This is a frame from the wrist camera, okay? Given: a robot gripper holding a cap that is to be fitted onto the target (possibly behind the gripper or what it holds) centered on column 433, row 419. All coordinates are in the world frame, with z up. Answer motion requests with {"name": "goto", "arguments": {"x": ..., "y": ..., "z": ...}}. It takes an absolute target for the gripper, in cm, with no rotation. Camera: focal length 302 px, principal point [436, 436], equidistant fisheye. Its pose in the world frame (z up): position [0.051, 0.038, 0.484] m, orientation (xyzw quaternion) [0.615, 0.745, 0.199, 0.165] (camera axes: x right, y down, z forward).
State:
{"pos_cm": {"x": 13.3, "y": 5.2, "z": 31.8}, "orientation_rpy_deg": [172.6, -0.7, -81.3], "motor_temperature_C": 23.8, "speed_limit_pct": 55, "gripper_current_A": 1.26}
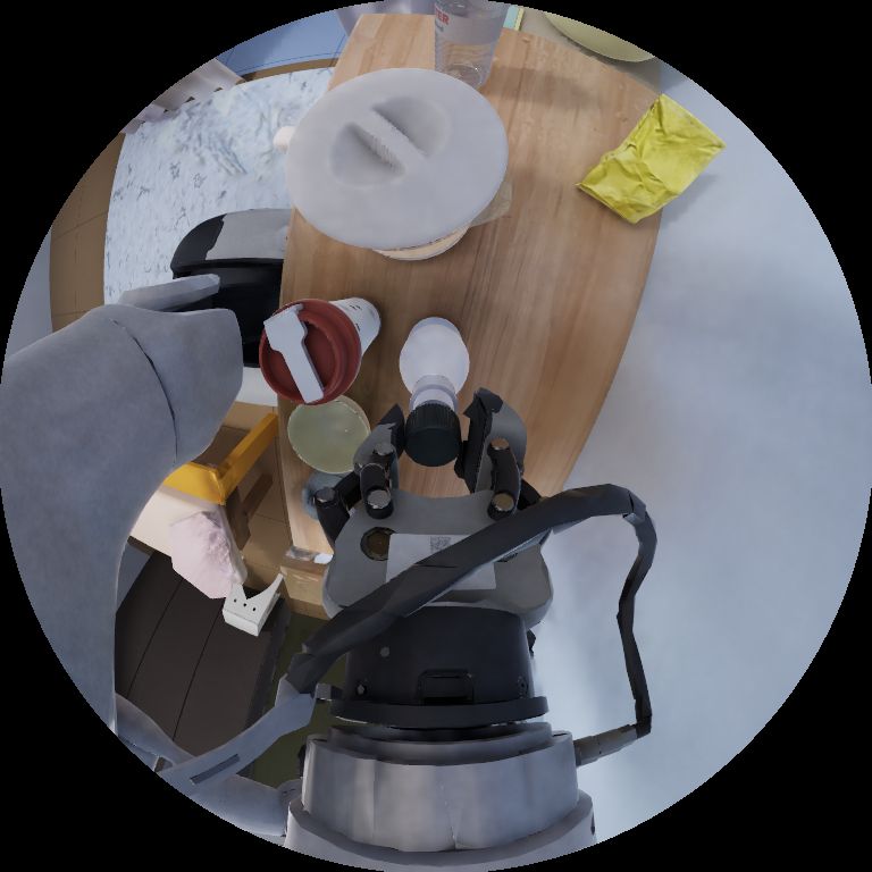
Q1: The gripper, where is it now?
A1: {"x": 13.3, "y": 5.2, "z": 31.8}
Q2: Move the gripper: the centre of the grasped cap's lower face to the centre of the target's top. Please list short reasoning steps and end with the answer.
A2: Now at {"x": 13.3, "y": 5.2, "z": 31.8}
Move by {"x": 0.0, "y": 0.0, "z": -0.8}
x: 13.3 + 0.0 = 13.3
y: 5.2 + 0.0 = 5.2
z: 31.8 - 0.8 = 31.0
Answer: {"name": "goto", "arguments": {"x": 13.3, "y": 5.2, "z": 31.0}}
